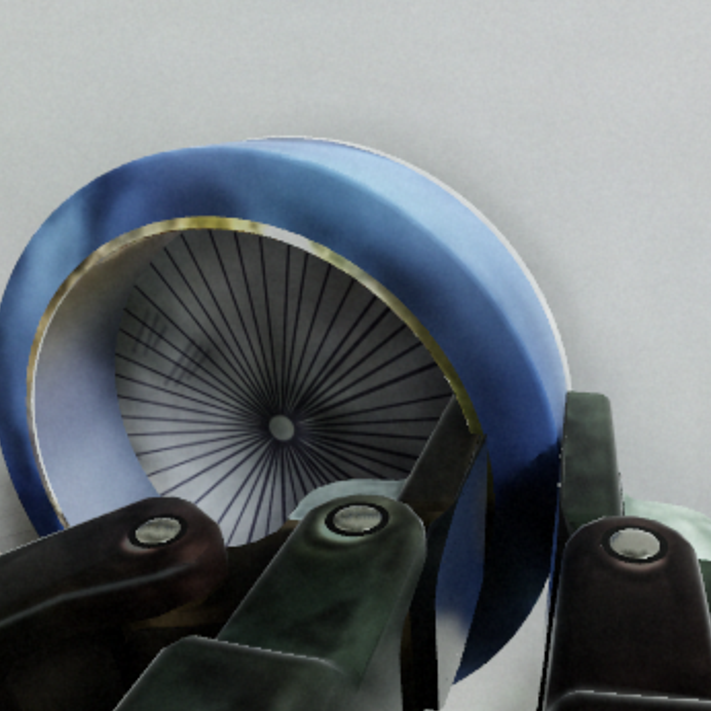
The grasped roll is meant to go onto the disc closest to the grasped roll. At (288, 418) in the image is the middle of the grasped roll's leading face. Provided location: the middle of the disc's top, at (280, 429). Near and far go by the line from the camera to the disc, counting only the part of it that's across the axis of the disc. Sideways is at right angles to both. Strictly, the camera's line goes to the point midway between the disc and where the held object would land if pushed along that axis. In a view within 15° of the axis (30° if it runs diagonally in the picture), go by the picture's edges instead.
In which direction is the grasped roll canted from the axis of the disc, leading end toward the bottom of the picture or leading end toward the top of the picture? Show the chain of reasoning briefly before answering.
Leading end at (288, 418)
20 mm back along its center line: (237, 473)
If it were straight, that would be at (236, 466)
The difference has a component of 6.2 px toward the bottom of the picture
At about 6.69 px/mm, that's 6.2 / 6.69 = 0.9 mm
Its rear end leans asin(0.9 / 20) = 3° that way, so its leading end points toward the top of the picture
Answer: Up
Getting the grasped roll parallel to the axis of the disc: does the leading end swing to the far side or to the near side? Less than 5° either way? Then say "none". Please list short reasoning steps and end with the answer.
Leading end at (288, 418)
20 mm back along its center line: (237, 473)
If it were straight, that would be at (236, 466)
The difference has a component of 4.1 px to the far side
At about 5.26 px/mm, that's 4.1 / 5.26 = 0.8 mm
Its rear end leans asin(0.8 / 20) = 2° that way, so its leading end points to the near side
Answer: none
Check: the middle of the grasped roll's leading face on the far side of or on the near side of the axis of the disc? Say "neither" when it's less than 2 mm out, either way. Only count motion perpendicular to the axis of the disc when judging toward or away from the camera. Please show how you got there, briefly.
Leading end at (288, 418), disc at (280, 429)
Gap along the axis ≈ 3.3 mm
Pushed straight on, it lands at (295, 411)
Its miss has a component of 23.2 px to the near side
Scale that way ≈ 4.72 px/mm
Offset = 23.2 / 4.72 = 4.9 mm
Answer: Near side
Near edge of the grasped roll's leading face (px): (496, 235)
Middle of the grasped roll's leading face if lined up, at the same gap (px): (272, 435)
